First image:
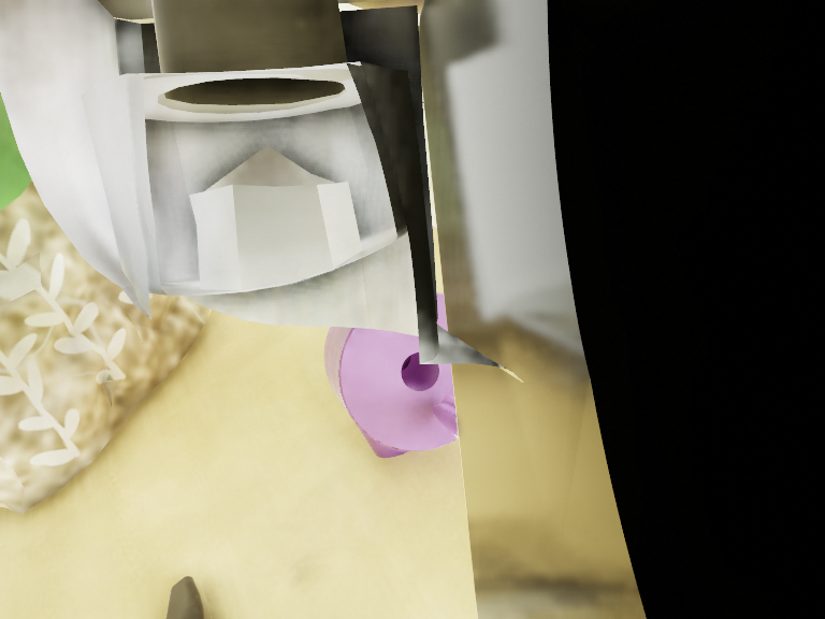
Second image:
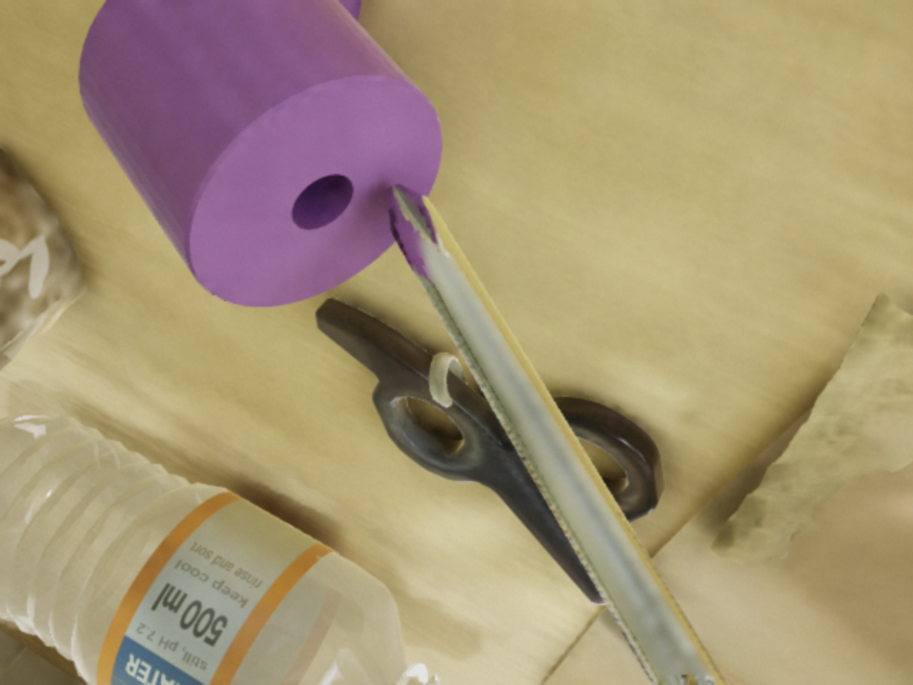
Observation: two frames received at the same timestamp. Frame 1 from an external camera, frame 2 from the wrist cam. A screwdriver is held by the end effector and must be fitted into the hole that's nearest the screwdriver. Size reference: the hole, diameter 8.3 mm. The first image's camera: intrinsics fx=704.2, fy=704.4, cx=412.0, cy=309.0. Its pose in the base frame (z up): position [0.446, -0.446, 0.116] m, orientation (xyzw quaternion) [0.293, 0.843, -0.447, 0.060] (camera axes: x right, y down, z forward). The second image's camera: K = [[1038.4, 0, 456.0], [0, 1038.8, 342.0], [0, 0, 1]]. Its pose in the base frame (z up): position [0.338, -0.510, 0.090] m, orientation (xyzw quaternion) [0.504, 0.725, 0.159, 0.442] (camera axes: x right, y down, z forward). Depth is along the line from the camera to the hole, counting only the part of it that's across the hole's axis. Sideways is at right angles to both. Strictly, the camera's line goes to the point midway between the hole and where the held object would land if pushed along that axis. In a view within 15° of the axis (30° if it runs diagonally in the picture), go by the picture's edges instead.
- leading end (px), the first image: (443, 407)
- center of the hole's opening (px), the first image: (420, 371)
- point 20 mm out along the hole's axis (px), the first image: (446, 387)
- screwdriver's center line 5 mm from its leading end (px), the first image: (447, 410)
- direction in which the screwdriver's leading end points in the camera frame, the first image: [-0.12, 0.02, 0.99]
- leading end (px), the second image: (394, 190)
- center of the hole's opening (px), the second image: (322, 202)
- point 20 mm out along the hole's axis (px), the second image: (415, 320)
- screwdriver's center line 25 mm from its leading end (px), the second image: (491, 351)
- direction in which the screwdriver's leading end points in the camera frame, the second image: [-0.45, -0.77, 0.45]
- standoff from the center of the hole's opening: 0.2 cm
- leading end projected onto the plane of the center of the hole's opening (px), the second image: (385, 178)
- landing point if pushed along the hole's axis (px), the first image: (440, 405)
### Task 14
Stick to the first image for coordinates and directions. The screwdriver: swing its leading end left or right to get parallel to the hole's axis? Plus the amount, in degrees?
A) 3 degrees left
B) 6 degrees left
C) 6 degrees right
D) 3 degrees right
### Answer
B
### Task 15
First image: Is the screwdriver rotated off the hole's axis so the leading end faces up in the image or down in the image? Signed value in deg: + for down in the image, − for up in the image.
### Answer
5
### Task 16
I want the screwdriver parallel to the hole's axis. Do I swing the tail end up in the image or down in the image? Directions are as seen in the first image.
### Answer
down
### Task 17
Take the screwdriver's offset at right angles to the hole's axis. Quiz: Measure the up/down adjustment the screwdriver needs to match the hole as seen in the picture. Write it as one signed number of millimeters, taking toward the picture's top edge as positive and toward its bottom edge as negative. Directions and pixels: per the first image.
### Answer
+7 mm
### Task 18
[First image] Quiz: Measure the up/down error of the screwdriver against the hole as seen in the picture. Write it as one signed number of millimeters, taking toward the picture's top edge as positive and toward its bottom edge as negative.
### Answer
-7 mm
